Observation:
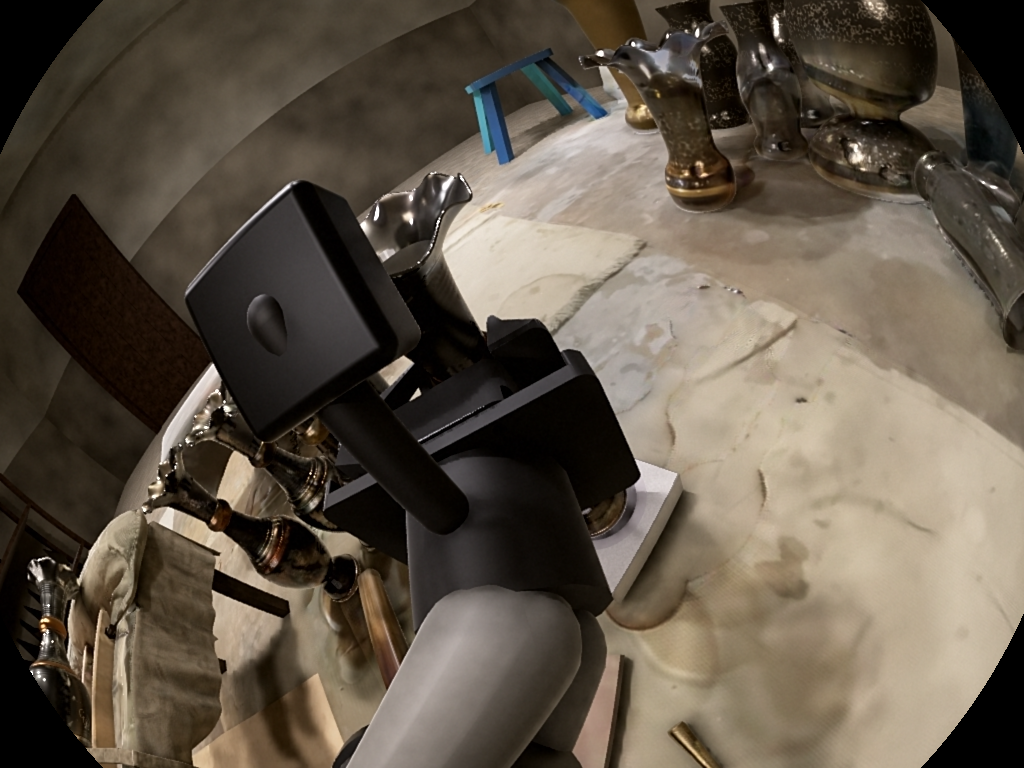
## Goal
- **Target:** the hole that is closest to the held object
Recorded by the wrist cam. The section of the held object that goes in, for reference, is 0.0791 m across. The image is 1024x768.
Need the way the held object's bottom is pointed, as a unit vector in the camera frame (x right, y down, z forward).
[0.44, 0.56, 0.70]
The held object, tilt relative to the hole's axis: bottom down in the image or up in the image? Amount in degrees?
4.8° up
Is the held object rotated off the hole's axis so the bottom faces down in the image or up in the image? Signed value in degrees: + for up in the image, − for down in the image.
4.8
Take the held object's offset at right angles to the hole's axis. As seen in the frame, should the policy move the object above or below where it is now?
Above
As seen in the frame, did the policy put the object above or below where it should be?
Below
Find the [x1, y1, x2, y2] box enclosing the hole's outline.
[558, 465, 636, 540]
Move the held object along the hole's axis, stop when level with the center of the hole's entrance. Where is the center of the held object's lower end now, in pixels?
(592,504)
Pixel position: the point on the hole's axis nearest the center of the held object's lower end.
(592,496)
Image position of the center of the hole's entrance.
(596,501)
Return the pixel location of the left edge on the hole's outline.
(558,510)
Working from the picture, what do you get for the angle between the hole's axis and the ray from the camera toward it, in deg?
28.7
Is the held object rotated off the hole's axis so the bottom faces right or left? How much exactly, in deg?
1.0° left
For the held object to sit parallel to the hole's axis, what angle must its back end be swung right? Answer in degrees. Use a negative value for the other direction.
-1.0
